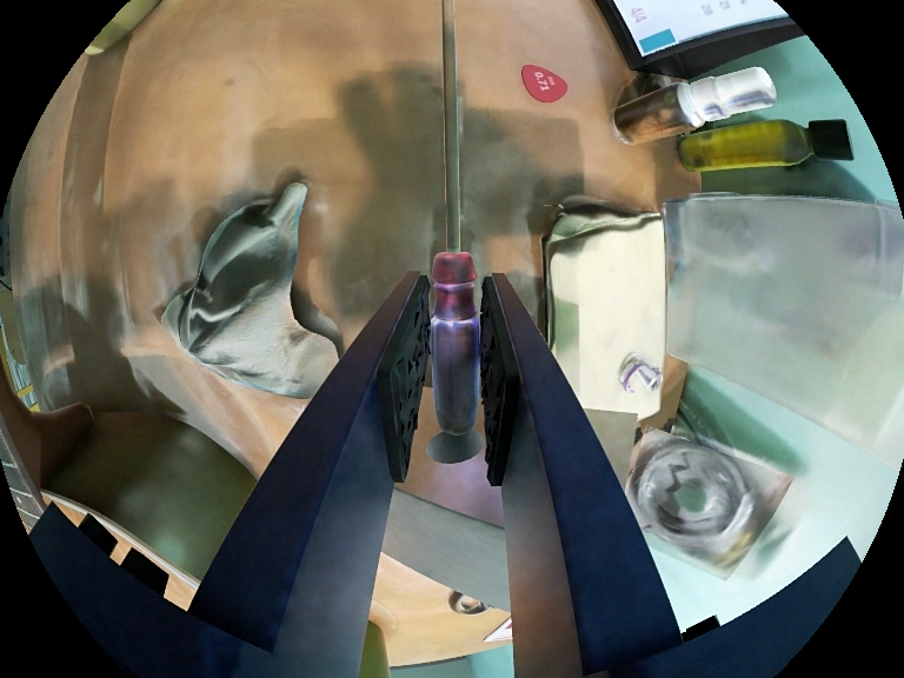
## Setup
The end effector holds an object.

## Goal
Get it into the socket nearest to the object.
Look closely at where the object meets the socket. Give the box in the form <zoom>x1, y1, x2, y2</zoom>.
<zoom>360, 290, 580, 510</zoom>
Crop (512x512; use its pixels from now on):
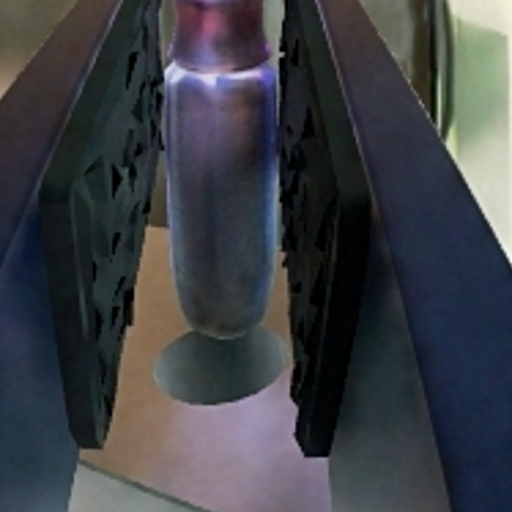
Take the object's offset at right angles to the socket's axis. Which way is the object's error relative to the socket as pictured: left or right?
Right
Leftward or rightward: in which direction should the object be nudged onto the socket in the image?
Leftward
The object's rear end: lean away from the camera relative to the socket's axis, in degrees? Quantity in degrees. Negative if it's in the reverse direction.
-3.4
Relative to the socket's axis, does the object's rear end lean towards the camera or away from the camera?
towards
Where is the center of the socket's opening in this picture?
[220, 360]
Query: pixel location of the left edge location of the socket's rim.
[152, 373]
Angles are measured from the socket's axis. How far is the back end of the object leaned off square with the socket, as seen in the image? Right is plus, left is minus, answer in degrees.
8.2°
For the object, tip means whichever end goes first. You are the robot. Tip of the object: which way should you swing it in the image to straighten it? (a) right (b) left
a
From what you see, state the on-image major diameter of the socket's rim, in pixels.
136 px
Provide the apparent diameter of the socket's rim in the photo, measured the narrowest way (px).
80 px
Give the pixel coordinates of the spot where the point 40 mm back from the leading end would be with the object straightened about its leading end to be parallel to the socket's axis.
[172, 52]
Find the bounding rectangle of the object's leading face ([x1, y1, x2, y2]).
[182, 294, 266, 343]
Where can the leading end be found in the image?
[224, 317]
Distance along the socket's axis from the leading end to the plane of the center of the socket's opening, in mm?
5.9 mm
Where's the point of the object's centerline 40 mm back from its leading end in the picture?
[219, 51]
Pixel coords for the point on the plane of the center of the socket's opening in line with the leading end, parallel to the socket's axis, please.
[230, 349]
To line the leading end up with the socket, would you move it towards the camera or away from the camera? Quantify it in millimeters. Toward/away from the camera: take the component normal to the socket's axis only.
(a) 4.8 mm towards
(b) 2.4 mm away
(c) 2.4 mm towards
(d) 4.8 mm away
c
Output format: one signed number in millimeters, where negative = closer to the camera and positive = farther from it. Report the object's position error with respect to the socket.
2.4
